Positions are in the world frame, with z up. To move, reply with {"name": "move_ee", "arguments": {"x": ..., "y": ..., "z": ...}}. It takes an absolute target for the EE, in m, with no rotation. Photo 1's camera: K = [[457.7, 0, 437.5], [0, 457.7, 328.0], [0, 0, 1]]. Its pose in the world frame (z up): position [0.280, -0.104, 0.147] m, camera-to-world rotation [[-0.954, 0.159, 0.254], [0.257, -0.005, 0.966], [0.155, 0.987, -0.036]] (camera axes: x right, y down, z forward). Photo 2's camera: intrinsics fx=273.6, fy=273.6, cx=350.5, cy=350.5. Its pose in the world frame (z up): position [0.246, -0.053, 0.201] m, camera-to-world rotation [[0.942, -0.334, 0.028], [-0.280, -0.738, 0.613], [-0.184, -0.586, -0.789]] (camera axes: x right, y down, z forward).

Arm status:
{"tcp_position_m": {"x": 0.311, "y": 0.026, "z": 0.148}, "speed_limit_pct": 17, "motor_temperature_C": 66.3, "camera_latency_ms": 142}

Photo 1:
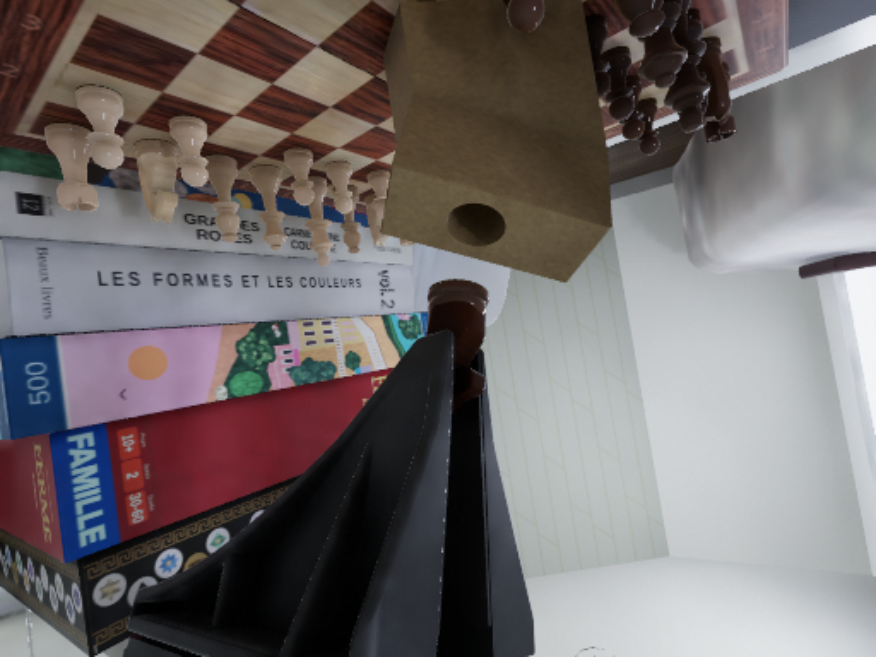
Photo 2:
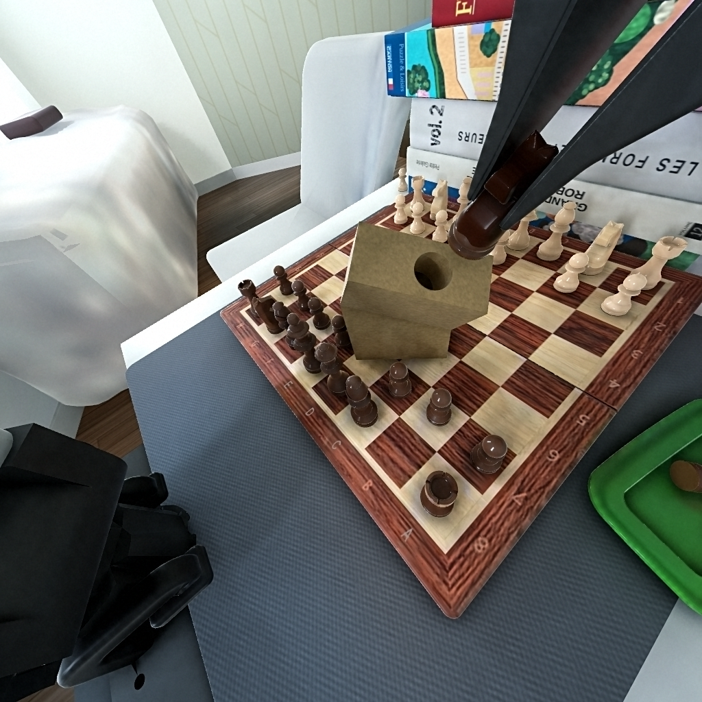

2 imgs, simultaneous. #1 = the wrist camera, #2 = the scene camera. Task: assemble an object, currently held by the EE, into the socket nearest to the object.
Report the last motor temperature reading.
66.3 C
